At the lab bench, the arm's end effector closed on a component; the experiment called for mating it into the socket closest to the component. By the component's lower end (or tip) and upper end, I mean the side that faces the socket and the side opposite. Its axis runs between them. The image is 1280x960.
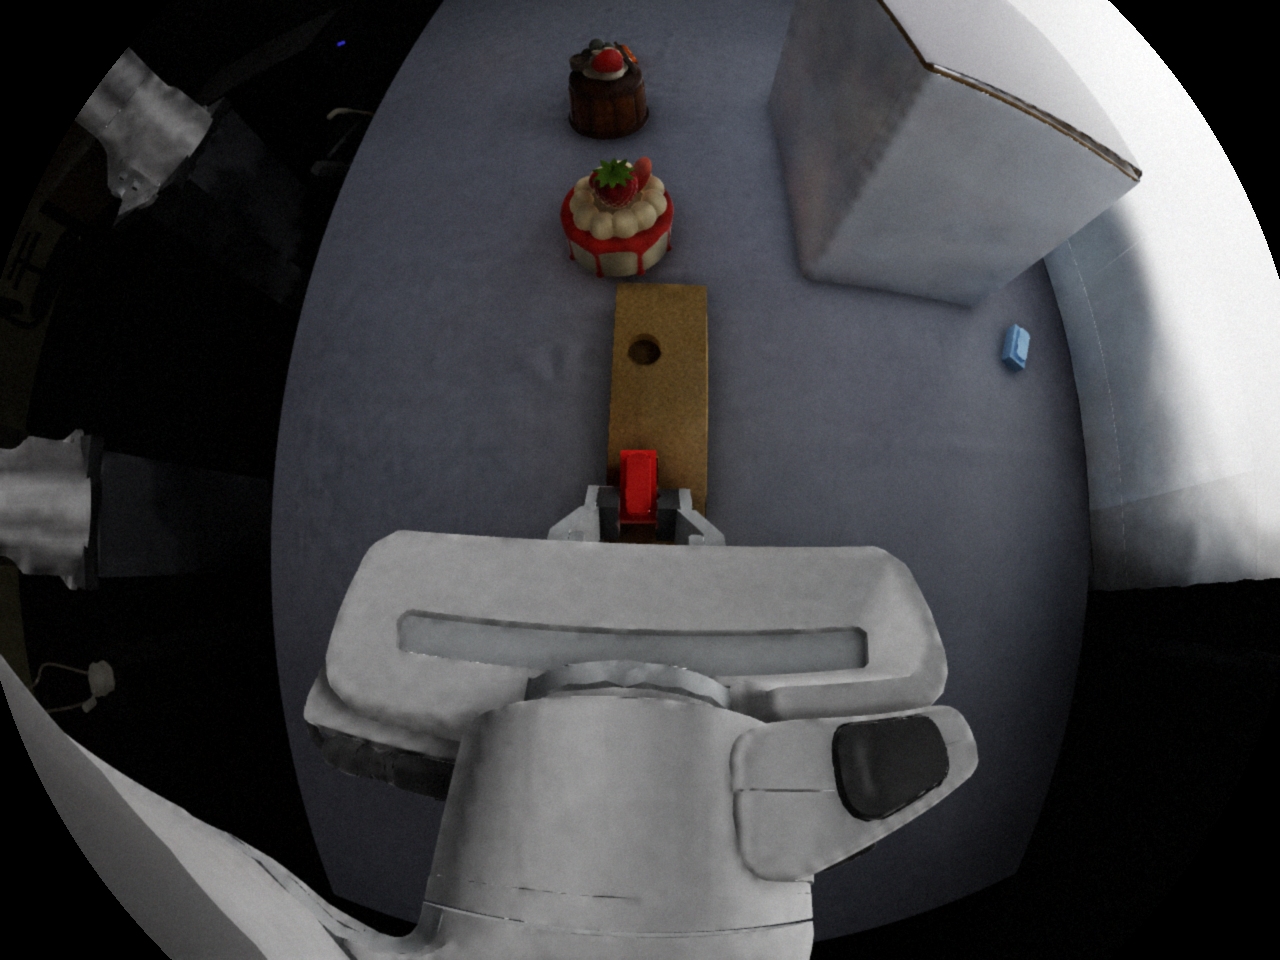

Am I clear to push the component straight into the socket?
Not yet. Swing the component's upper end 6 degrees toward the bottom of the picture, pivoting on its lower end. Then guide it straight in.
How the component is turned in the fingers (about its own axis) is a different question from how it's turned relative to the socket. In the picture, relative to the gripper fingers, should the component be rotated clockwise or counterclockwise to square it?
It should be rotated clockwise.
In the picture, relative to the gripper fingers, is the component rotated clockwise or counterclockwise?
It's rotated counterclockwise.
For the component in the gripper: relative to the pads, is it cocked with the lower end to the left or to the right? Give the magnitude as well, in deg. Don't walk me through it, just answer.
0 degrees
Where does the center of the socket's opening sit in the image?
[639, 489]
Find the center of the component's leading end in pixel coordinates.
[638, 489]
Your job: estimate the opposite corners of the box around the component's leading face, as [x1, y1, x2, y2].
[620, 455, 656, 523]
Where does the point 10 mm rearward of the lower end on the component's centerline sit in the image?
[638, 484]
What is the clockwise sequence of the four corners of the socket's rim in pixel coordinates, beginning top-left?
[621, 454], [658, 455], [656, 525], [619, 523]
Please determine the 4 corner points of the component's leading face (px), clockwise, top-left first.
[621, 455], [656, 455], [656, 523], [620, 523]
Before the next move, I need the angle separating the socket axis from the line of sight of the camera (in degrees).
5
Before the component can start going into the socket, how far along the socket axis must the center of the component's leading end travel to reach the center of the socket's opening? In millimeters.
Unclear from nearly end-on: probably 0 to 21 mm. A look from the side would settle it.
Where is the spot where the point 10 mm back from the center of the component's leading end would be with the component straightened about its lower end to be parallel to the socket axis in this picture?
[638, 487]
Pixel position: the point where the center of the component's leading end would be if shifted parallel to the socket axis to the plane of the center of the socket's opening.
[638, 490]
